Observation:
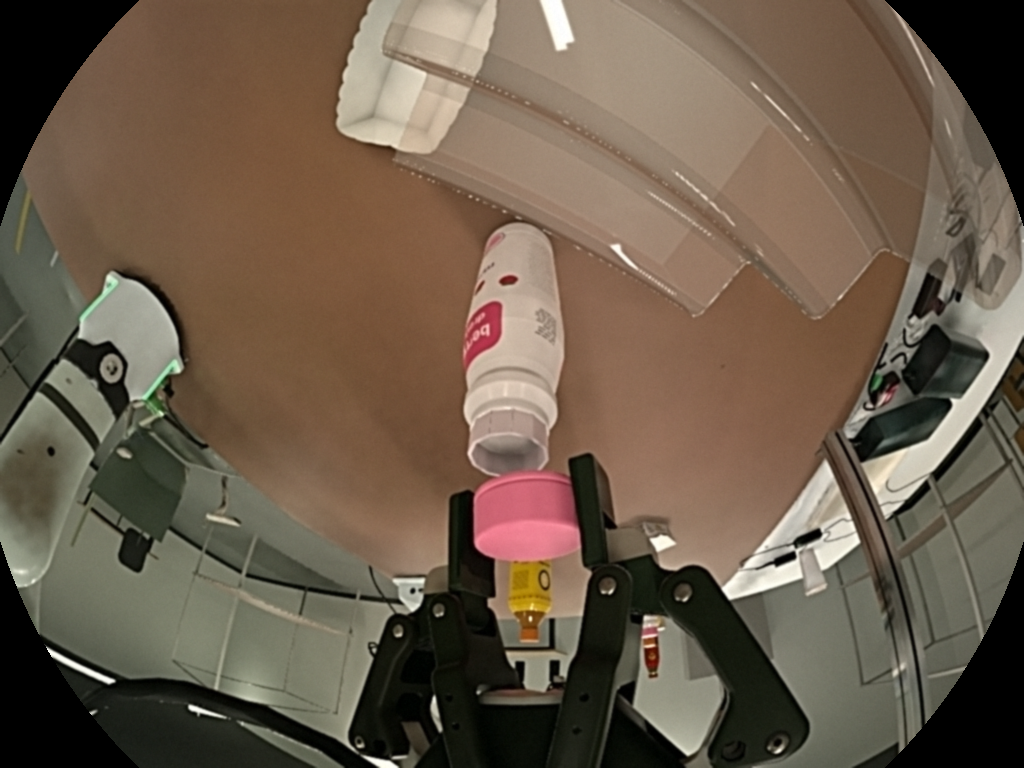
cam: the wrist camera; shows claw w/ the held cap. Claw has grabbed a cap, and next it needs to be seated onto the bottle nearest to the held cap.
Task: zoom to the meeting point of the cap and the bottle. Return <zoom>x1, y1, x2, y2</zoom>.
<zoom>480, 370, 680, 570</zoom>
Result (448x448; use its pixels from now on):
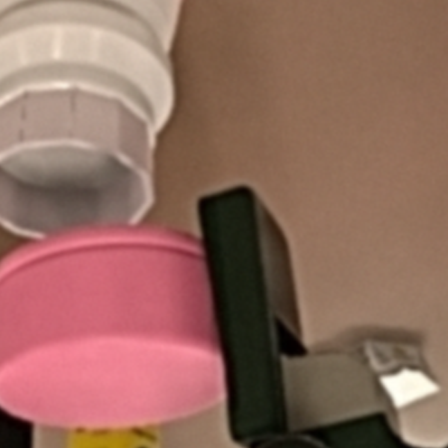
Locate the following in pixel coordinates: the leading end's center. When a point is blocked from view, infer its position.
[109, 284]
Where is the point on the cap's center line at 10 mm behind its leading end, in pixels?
[112, 339]
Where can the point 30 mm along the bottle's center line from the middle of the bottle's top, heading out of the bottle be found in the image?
[55, 341]
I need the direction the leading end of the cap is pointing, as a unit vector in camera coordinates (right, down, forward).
[-0.04, -0.70, 0.71]
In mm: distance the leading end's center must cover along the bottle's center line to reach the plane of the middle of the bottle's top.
22.9 mm
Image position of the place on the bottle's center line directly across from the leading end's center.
[57, 304]
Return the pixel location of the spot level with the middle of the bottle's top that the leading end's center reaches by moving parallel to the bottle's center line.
[110, 171]
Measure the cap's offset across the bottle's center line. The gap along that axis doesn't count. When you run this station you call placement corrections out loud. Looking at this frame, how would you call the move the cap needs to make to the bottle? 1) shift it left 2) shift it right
1
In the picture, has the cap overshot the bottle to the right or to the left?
It has overshot to the right.
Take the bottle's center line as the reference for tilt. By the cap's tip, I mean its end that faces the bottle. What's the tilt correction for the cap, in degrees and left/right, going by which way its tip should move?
4° right
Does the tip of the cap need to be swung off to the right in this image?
Yes.
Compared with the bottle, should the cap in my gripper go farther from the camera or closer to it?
It should go farther from the camera.
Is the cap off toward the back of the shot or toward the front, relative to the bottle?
Toward the front
